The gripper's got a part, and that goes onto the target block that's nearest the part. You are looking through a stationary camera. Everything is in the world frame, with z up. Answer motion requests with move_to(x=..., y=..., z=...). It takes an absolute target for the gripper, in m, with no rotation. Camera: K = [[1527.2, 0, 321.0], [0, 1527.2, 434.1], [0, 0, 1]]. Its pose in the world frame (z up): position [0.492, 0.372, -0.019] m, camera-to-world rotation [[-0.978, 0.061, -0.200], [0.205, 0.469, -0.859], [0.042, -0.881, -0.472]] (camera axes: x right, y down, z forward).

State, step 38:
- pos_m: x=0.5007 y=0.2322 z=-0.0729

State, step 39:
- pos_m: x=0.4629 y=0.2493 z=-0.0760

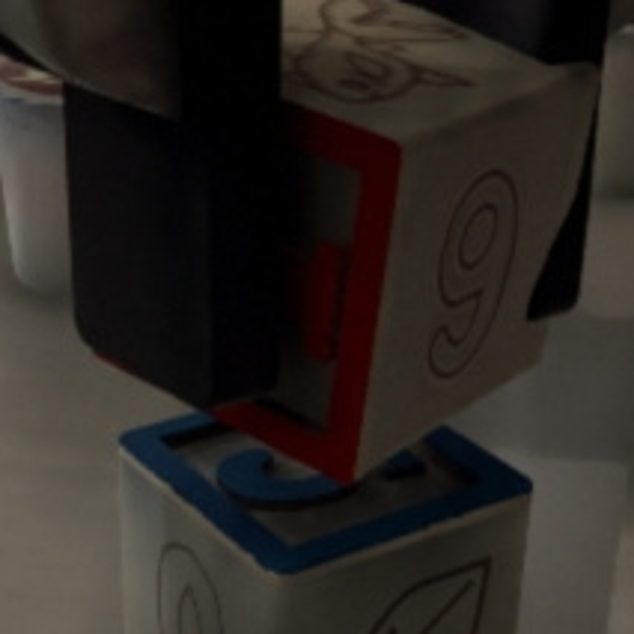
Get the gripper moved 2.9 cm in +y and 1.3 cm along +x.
move_to(x=0.4759, y=0.2783, z=-0.0760)
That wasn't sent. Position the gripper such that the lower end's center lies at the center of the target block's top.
move_to(x=0.4622, y=0.2491, z=-0.0862)
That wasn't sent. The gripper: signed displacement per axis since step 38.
x=-0.0378 y=0.0171 z=-0.0031
